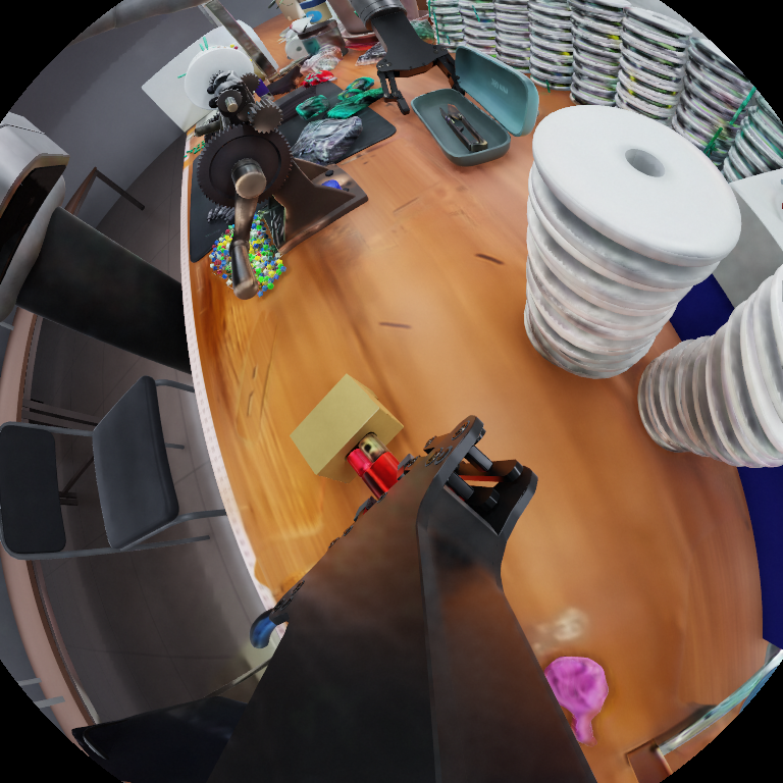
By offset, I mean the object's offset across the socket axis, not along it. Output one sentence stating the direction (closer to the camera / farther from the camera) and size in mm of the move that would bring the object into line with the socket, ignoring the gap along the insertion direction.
Move it 2.0 mm farther from the camera.

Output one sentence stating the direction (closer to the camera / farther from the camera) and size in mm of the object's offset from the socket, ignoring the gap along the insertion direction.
The object is 2.0 mm closer to the camera.

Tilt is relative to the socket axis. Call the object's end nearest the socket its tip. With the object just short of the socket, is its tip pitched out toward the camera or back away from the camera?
Back away from the camera
